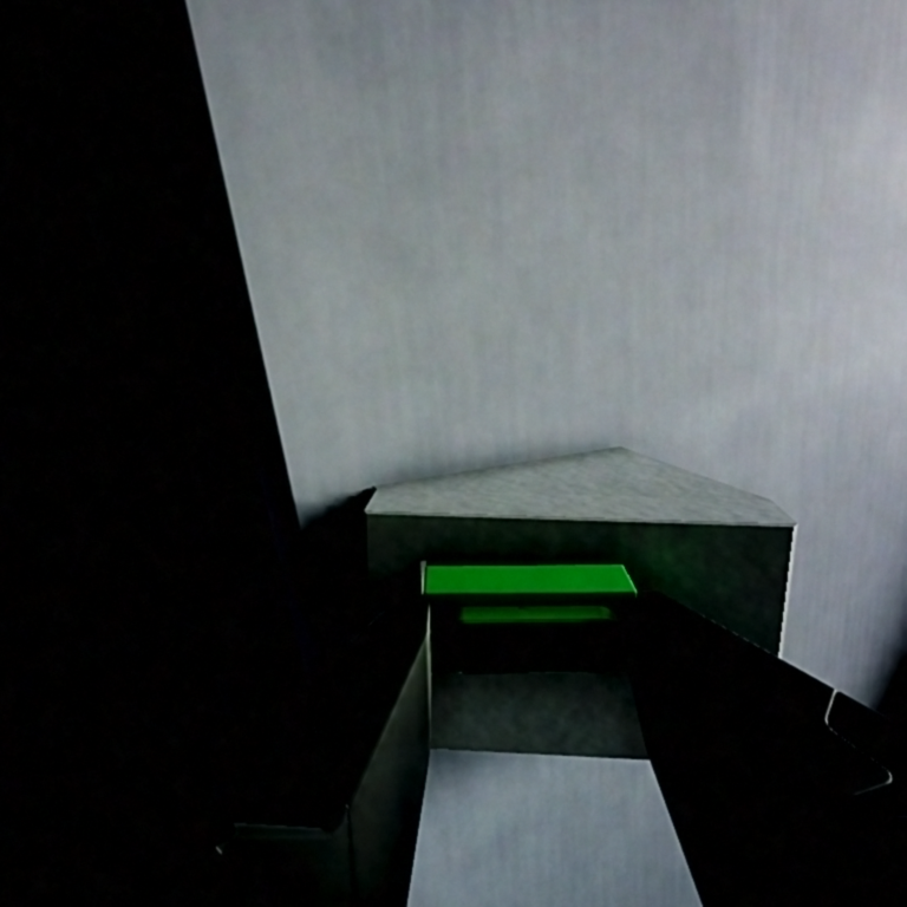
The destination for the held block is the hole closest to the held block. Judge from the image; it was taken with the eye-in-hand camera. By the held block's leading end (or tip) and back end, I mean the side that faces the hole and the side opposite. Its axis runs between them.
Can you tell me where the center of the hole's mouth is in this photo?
(526, 616)

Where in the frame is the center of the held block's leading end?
(524, 602)

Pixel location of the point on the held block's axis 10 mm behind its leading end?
(531, 640)

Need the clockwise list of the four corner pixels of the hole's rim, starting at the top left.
(420, 560), (637, 568), (630, 671), (420, 661)

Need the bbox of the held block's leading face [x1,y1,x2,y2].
[425, 563, 626, 640]

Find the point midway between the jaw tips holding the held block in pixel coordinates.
(514, 628)

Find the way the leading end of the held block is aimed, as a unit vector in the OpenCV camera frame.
[-0.01, -0.33, 0.94]

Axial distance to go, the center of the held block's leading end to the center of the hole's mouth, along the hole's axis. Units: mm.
6.7 mm

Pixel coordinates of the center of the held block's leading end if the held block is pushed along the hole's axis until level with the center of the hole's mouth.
(523, 584)

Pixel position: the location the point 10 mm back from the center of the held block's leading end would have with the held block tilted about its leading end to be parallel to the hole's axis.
(525, 633)

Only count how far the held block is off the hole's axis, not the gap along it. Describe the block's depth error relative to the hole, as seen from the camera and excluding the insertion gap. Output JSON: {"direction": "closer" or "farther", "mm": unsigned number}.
{"direction": "closer", "mm": 5.4}

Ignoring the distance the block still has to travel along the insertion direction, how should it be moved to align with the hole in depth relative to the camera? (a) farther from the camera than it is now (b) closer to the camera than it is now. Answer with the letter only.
a

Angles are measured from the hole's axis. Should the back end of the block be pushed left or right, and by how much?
Left, 4.4°

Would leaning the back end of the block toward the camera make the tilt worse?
No

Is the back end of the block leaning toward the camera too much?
No

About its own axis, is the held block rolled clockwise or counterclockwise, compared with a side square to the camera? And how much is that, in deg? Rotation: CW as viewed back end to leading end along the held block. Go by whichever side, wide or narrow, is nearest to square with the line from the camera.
clockwise, 10.9 deg
